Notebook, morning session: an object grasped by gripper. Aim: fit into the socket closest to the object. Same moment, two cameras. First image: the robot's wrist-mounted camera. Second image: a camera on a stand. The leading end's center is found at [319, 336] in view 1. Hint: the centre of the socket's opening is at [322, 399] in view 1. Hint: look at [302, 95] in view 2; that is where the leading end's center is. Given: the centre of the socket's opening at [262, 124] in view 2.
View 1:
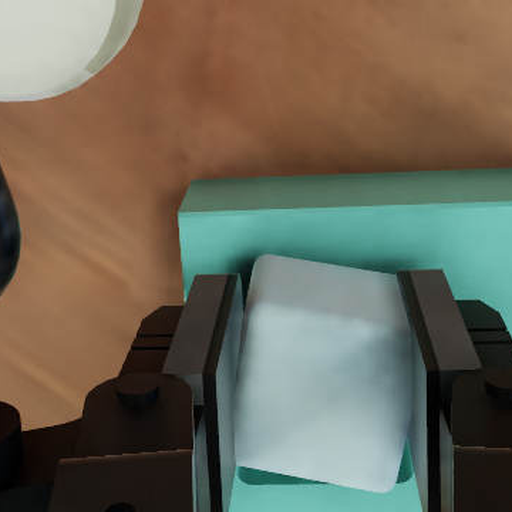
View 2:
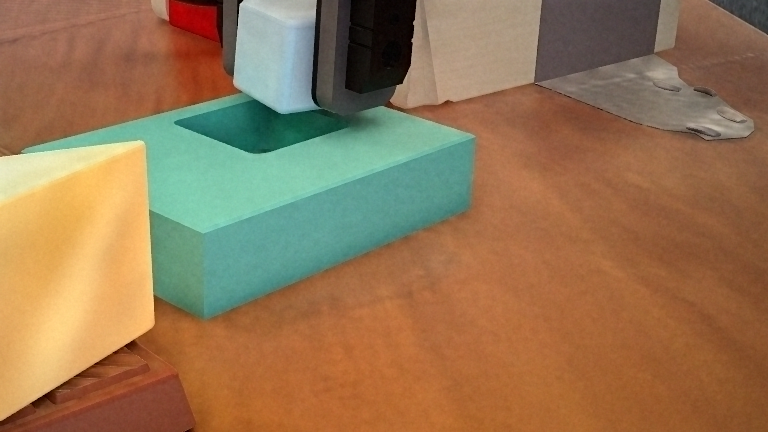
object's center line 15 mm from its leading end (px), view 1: [319, 381]
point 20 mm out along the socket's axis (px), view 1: [322, 467]
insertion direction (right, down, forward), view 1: [0.06, -0.21, 0.97]
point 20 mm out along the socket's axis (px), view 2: [262, 40]
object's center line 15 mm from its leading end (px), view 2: [304, 34]
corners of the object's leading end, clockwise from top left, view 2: [229, 87], [322, 75], [376, 103], [280, 117]
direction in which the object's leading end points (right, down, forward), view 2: [-0.06, 0.92, 0.38]
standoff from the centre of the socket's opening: 4.4 mm
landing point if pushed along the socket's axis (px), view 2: [302, 112]
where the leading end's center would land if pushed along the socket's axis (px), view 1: [319, 324]
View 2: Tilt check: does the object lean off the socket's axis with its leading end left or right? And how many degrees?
1 degree left
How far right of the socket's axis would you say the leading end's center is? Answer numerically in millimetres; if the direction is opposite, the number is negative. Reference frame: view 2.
9.5
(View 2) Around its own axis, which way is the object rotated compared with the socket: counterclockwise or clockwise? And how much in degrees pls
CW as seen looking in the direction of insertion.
14 degrees clockwise
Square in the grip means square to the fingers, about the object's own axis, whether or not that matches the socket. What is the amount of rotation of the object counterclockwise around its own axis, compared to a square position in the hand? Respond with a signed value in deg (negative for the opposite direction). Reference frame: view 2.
-14
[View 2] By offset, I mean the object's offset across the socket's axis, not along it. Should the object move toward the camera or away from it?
toward
